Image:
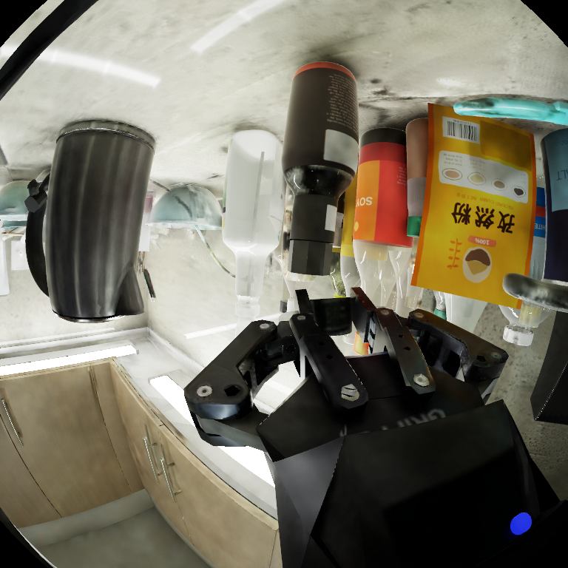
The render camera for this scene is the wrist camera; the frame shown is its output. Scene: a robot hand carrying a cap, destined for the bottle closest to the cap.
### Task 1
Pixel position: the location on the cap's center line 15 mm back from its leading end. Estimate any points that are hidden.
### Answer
[328, 320]
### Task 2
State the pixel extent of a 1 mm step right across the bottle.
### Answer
1.5
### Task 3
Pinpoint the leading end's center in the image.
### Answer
[327, 298]
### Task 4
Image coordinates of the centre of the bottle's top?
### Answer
[308, 272]
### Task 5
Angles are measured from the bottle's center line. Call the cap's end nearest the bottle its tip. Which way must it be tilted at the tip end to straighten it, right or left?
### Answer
right
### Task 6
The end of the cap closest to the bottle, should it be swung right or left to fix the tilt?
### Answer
It should be swung right.
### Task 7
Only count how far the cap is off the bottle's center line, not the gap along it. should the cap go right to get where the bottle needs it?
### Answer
no
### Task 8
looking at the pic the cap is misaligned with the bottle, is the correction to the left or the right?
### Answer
to the left
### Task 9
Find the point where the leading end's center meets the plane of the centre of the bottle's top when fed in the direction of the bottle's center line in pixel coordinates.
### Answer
[329, 274]
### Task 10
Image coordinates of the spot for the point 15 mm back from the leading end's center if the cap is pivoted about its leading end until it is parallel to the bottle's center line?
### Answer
[324, 319]
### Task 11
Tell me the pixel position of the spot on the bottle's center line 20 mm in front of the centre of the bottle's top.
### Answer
[305, 302]
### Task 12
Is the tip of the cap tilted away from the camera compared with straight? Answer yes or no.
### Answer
yes
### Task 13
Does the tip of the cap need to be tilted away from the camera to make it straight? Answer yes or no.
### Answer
no
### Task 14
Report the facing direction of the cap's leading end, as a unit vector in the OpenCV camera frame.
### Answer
[-0.06, -1.00, 0.08]
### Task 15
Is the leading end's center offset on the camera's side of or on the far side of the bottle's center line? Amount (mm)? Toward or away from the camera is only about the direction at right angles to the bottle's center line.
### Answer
Can't tell exactly from this view: somewhere between 22.0 mm to the camera's side and 7.0 mm to the far side. I'd look again from closer, or from another side.
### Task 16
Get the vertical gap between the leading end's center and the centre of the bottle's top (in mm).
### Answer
16.6
